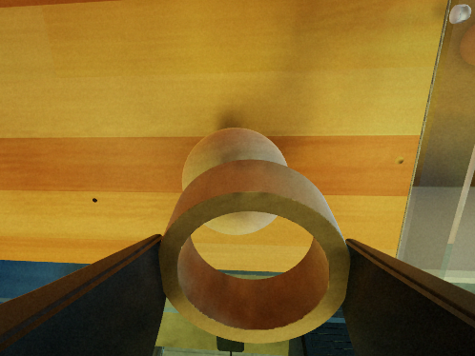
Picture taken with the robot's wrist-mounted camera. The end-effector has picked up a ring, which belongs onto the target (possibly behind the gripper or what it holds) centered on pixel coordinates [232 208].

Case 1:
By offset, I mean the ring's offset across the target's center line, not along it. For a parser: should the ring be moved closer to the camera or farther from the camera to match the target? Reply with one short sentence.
It should be moved farther from the camera.
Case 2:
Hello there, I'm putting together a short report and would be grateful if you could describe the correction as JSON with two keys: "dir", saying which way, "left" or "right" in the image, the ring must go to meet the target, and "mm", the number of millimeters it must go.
{"dir": "left", "mm": 5.7}
